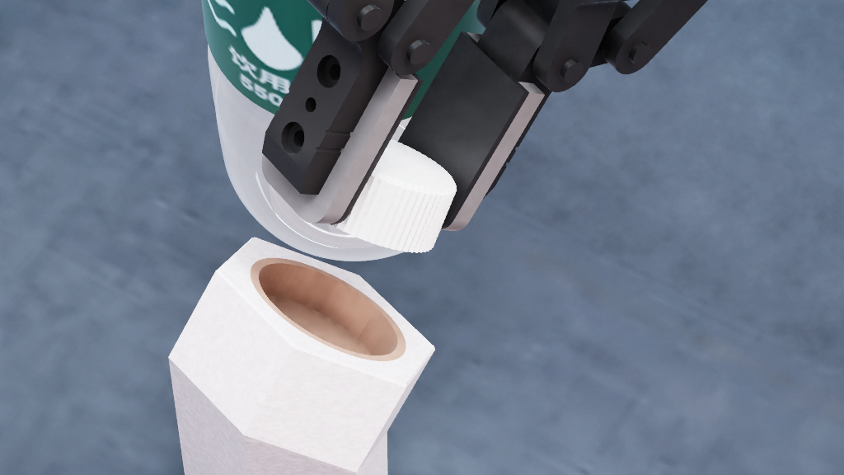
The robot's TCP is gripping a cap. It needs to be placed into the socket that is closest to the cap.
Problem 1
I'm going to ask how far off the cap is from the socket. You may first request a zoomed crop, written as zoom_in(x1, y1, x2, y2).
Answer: zoom_in(130, 90, 450, 410)
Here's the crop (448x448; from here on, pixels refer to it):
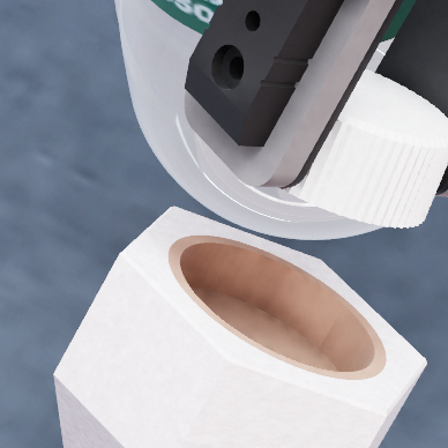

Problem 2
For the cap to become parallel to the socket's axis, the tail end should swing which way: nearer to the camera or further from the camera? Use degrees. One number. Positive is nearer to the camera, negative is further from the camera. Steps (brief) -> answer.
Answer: If it were straight, the cap would be seen about 70° from end-on
It's seen about 74° from end-on
Its tail end leans 74 - 70 = 4° further from the camera, so its leading end points nearer to the camera
=> 4

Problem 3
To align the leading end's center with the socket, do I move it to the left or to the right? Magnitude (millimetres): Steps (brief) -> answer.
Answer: Leading end at (328, 178), socket at (277, 306)
Gap along the axis ≈ 23.4 mm
Pushed straight in, it lands at (255, 307)
Its miss has a component of 19.2 px to the left
Scale that way ≈ 6.68 px/mm
Offset = 19.2 / 6.68 = 2.9 mm
=> right, 2.9 mm

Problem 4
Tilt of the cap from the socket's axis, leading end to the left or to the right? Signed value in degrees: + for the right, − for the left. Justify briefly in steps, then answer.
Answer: Leading end at (328, 178)
10 mm back along its center line: (353, 118)
If it were straight, that would be at (359, 122)
The difference has a component of 7.6 px to the left
At about 6.83 px/mm, that's 7.6 / 6.83 = 1.1 mm
Its tail end leans asin(1.1 / 10) = 6° that way, so its leading end points to the right
=> 6

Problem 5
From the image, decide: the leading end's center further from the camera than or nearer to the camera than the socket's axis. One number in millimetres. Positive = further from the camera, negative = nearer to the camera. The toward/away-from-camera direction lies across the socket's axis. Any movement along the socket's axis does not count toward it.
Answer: -4.6

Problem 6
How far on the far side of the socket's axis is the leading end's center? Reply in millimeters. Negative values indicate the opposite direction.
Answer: -4.6

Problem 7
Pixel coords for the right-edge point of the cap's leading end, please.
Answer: (424, 220)

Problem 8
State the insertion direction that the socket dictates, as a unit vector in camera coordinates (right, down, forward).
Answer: [-0.47, 0.82, 0.34]

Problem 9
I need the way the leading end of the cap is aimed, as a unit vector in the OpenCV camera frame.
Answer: [-0.38, 0.88, 0.28]

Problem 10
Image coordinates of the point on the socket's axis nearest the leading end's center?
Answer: (350, 179)
